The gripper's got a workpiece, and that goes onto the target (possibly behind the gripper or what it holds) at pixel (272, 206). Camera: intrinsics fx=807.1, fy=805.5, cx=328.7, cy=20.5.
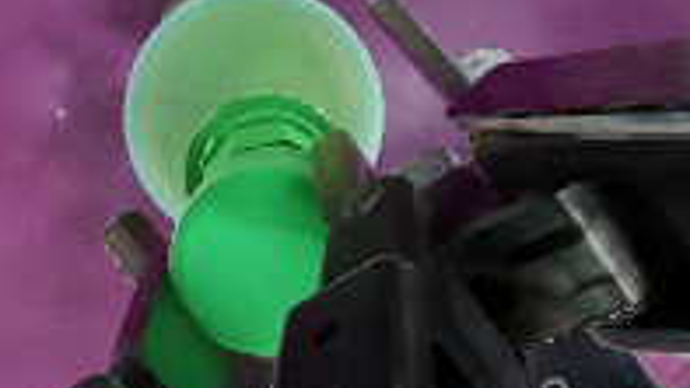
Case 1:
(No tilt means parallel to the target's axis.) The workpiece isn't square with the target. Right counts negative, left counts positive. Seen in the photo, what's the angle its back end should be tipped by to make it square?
-8°
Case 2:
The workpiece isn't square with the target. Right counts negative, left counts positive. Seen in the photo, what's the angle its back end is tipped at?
8°
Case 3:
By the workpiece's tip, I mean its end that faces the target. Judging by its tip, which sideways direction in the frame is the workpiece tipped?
Right
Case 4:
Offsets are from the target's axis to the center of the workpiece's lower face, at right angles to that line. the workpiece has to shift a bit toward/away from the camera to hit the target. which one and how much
toward, 3 mm
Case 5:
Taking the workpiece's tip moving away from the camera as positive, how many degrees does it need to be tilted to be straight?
-7°
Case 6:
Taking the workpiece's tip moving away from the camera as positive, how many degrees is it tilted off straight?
7°
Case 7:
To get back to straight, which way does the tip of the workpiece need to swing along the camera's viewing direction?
Toward the camera
